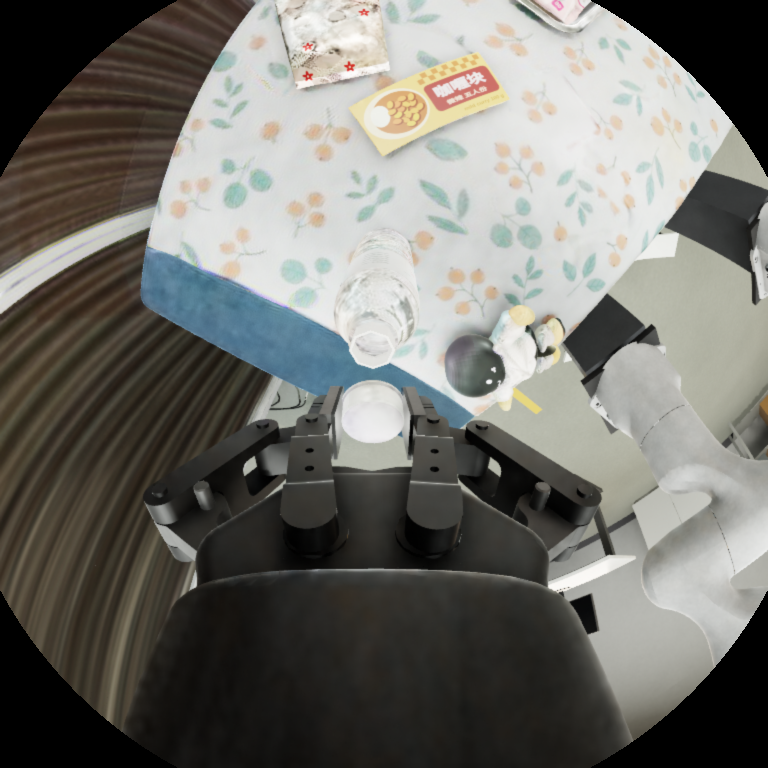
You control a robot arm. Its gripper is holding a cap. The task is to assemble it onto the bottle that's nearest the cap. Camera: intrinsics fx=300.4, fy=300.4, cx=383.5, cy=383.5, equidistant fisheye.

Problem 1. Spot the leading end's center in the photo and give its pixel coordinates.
(372, 404)

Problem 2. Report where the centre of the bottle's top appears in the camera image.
(371, 350)

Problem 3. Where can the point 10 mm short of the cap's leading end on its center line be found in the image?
(372, 418)

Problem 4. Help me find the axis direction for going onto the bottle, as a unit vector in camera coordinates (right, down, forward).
[0.03, -0.64, 0.77]

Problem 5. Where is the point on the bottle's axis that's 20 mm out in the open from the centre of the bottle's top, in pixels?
(369, 371)

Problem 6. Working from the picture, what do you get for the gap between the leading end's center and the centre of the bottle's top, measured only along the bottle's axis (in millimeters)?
30.9 mm

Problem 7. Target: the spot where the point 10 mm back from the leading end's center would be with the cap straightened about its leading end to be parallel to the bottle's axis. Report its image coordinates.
(371, 418)

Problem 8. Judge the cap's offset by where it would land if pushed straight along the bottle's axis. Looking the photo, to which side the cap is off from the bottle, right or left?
Right

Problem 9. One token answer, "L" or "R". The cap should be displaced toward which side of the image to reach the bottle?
L

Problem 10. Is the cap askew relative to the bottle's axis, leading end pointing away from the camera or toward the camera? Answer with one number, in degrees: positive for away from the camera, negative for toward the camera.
0

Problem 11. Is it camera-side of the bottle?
No.

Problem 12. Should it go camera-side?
Yes.

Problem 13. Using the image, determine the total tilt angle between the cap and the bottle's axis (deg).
3°
